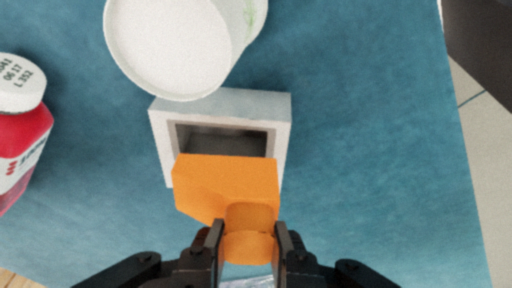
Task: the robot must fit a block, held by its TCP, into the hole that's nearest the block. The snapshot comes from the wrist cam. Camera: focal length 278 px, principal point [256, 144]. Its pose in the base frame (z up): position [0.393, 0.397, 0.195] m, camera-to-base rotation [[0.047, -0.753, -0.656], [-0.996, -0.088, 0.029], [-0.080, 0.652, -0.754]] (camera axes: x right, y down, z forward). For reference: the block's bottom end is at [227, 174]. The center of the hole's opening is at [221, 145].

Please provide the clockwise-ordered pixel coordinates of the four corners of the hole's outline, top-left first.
[174, 123], [268, 131], [264, 166], [181, 158]
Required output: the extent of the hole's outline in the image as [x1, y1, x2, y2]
[174, 123, 268, 166]
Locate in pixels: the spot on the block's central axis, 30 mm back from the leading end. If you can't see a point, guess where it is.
[222, 207]
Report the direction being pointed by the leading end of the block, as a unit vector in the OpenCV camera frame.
[0.01, -0.56, 0.83]
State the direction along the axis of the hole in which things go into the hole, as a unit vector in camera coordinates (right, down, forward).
[0.08, -0.65, 0.75]
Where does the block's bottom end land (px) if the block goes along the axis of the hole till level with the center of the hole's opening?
[233, 147]
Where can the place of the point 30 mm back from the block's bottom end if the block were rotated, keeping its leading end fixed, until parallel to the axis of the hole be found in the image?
[219, 211]
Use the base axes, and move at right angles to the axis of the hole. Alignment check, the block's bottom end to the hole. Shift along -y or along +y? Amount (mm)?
+y, 8.7 mm
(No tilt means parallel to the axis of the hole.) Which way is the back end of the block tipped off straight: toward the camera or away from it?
The back end is tipped toward the camera.
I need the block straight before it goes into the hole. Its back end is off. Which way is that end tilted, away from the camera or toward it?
Toward the camera.
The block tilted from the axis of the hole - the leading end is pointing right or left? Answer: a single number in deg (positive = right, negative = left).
-2.2
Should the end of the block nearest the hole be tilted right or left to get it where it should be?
right
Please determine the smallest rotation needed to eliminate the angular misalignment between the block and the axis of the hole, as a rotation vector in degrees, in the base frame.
[-4, -7, 0]
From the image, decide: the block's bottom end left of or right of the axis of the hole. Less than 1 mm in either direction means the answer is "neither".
right
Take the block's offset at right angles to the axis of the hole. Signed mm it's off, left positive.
-8.6 mm
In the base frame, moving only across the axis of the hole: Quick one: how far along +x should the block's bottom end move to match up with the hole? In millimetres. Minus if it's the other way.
+0.5
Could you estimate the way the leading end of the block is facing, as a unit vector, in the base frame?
[-0.12, 0.06, -0.99]
